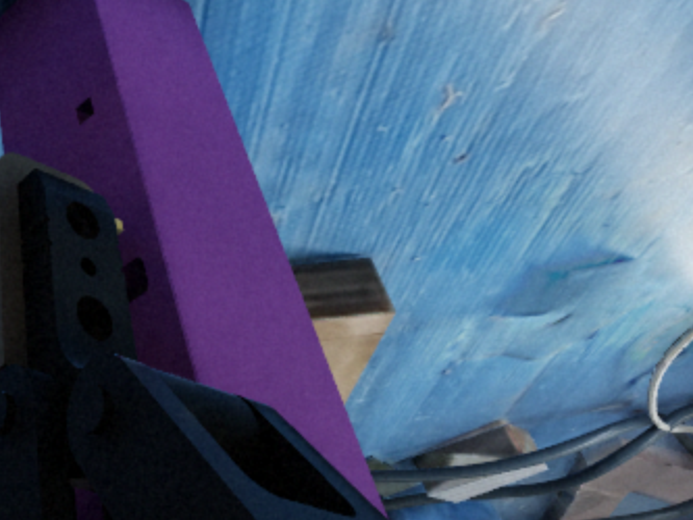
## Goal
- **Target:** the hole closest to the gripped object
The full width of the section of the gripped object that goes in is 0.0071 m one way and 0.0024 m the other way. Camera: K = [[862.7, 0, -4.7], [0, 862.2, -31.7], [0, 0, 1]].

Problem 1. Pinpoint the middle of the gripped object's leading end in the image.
[115, 233]
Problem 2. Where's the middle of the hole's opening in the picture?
[123, 286]
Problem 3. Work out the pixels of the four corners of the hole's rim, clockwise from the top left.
[99, 283], [141, 254], [150, 289], [106, 317]
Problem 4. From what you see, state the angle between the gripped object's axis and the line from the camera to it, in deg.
52.2 degrees
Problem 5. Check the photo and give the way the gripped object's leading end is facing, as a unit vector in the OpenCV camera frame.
[0.83, 0.38, 0.41]
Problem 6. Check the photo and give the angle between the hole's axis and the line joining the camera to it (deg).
47.3 degrees
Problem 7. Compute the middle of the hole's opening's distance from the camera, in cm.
16.9 cm
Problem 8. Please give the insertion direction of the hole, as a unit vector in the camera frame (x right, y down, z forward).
[0.78, 0.42, 0.46]
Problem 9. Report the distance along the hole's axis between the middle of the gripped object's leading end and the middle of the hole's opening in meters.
0.0017 m
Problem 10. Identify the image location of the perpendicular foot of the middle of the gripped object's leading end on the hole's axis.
[117, 283]
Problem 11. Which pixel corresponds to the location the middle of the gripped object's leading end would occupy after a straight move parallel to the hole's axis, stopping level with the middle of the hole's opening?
[121, 236]
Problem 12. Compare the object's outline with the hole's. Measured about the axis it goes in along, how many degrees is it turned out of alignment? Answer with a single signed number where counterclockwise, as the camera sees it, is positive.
-9.5 degrees
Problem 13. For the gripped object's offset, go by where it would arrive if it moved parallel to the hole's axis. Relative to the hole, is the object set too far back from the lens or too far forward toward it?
Too far back from the lens, 4.3 mm.
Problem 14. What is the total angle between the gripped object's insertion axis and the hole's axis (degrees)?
4.0 degrees
